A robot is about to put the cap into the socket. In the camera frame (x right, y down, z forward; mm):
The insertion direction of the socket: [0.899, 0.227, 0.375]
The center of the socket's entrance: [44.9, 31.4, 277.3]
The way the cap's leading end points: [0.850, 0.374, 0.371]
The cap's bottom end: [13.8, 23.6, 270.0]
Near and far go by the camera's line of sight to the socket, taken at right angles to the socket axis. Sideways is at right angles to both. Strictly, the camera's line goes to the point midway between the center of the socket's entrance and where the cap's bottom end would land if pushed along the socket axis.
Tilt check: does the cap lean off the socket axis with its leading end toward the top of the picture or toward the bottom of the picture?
down
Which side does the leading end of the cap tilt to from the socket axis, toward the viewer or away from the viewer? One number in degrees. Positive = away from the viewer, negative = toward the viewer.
+1
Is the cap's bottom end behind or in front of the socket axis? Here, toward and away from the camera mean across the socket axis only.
behind
